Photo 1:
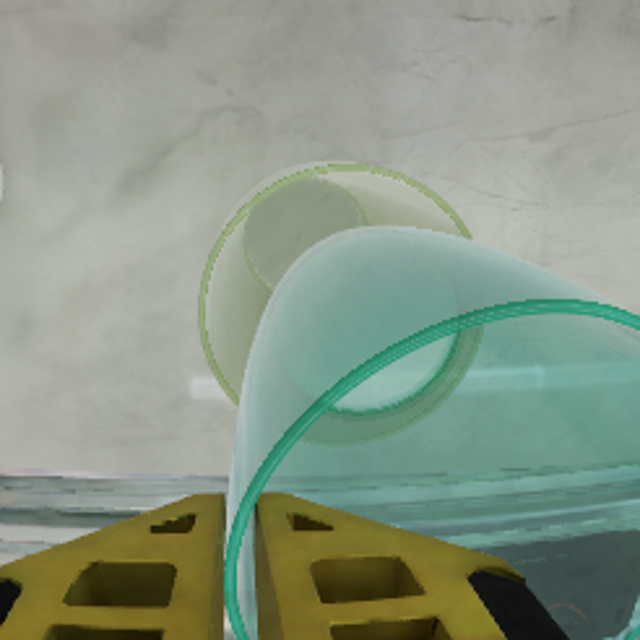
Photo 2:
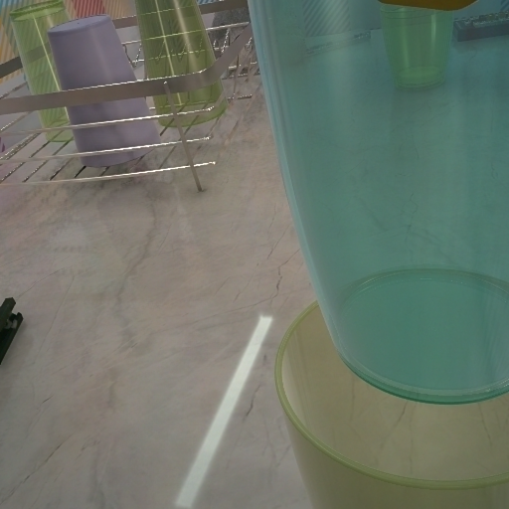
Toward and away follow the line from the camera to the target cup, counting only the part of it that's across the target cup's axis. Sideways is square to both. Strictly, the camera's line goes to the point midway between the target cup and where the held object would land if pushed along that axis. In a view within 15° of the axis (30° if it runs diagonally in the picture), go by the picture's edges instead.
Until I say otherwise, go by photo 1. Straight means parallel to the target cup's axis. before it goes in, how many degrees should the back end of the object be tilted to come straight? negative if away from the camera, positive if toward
+3°

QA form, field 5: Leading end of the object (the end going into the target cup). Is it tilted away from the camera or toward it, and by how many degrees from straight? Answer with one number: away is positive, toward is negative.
-3°

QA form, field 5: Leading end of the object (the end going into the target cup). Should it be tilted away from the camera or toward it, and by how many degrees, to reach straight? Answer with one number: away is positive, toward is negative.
3°

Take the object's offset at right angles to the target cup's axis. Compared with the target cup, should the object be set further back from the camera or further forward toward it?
Further forward

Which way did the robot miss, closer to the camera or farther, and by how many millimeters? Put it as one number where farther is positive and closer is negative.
+4 mm

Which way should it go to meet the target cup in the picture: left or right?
Left

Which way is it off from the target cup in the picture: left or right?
Right

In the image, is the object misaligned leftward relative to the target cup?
No
